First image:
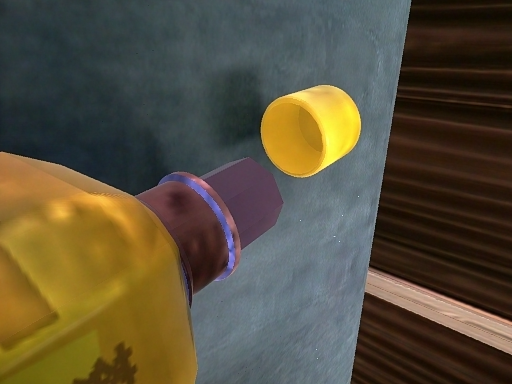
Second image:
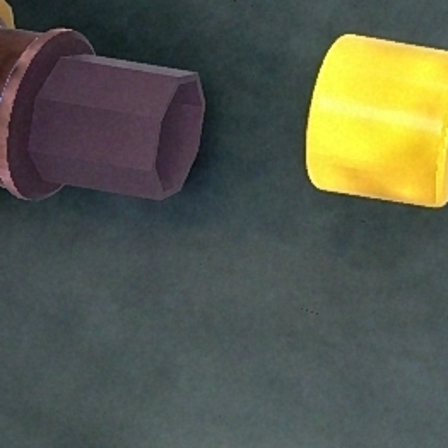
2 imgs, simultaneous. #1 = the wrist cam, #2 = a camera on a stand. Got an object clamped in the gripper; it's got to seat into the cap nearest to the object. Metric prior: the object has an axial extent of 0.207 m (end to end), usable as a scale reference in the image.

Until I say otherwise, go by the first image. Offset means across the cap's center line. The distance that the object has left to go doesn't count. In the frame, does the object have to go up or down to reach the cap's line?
It has to go up in the frame.
